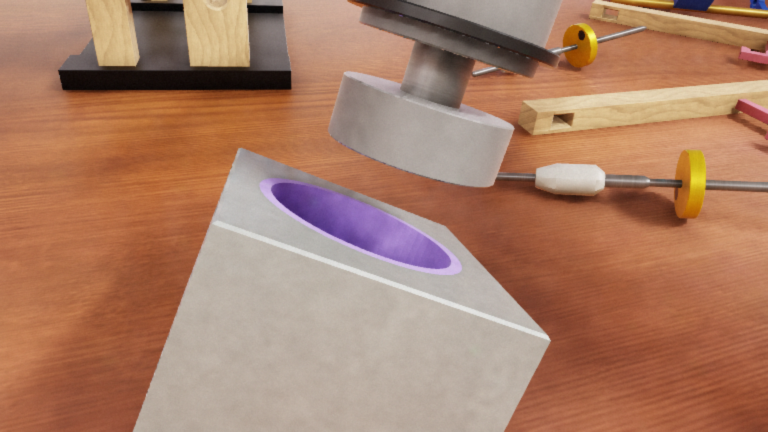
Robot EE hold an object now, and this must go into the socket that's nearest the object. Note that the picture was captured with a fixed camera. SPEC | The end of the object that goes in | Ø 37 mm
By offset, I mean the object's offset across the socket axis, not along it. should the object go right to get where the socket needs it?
no
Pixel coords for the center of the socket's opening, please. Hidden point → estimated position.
(362,223)
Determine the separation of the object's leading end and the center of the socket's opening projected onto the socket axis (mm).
18
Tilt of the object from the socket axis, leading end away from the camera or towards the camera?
Away
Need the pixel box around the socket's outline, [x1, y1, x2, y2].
[271, 182, 450, 268]
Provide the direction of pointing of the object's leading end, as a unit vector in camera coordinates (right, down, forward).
[-0.30, 0.91, 0.28]
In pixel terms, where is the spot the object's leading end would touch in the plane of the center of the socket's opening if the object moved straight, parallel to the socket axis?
(377,231)
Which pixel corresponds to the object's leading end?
(410,155)
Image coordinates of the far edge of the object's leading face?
(414,143)
